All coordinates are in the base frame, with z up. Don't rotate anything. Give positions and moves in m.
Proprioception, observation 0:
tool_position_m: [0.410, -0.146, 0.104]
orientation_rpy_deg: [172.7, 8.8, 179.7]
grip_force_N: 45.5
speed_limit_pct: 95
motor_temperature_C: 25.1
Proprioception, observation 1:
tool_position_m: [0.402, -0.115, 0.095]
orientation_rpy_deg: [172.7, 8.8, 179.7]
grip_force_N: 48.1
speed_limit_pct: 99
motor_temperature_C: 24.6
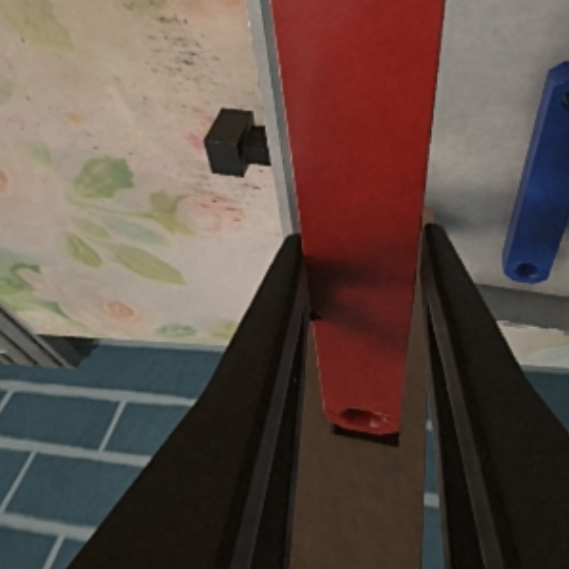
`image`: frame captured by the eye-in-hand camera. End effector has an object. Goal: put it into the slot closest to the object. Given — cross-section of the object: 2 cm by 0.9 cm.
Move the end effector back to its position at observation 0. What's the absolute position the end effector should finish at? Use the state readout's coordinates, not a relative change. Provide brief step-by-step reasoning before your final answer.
Now at [0.402, -0.115, 0.095]
Move by [0.008, -0.031, 0.009]
x: 0.402 + 0.008 = 0.410
y: -0.115 - 0.031 = -0.146
z: 0.095 + 0.009 = 0.104
Answer: [0.410, -0.146, 0.104]

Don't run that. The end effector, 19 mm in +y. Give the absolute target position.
[0.402, -0.096, 0.095]
